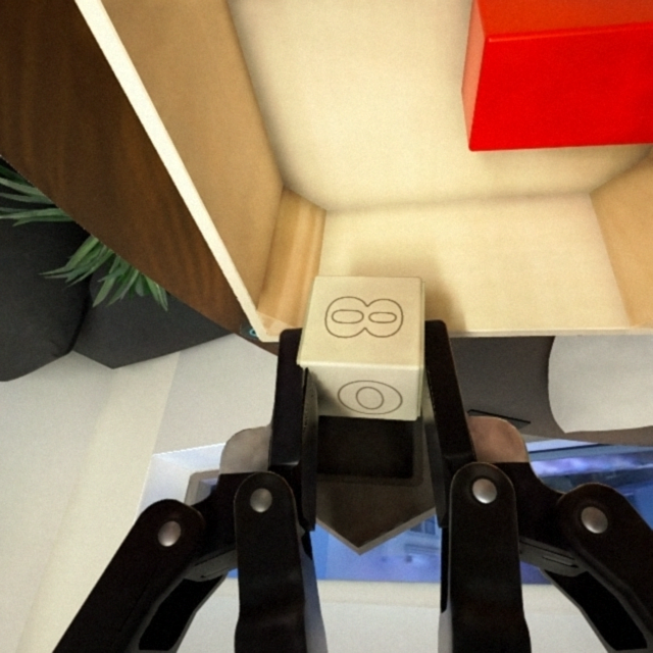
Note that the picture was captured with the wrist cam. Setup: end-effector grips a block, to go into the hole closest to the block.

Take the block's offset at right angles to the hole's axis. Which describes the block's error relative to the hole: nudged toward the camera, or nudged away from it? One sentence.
It's nudged away from the camera.
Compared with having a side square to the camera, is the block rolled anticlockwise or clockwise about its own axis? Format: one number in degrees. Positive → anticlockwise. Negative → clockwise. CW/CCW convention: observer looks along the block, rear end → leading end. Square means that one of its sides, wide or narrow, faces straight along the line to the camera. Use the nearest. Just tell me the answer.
-7
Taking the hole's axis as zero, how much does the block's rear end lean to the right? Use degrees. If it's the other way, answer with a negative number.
-1
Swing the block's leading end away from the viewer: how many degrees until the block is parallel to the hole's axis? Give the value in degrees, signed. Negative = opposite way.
3
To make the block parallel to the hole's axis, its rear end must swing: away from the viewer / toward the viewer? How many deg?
3° toward
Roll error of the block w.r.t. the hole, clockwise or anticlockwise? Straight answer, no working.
Clockwise
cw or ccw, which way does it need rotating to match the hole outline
ccw
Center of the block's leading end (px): (369, 375)
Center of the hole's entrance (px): (363, 427)
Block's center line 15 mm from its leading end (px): (367, 348)
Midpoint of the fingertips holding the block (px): (362, 340)
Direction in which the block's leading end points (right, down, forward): [0.11, 0.58, 0.81]
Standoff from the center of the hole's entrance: 23 mm
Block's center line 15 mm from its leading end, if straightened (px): (368, 350)
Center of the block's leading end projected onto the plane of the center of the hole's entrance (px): (370, 406)
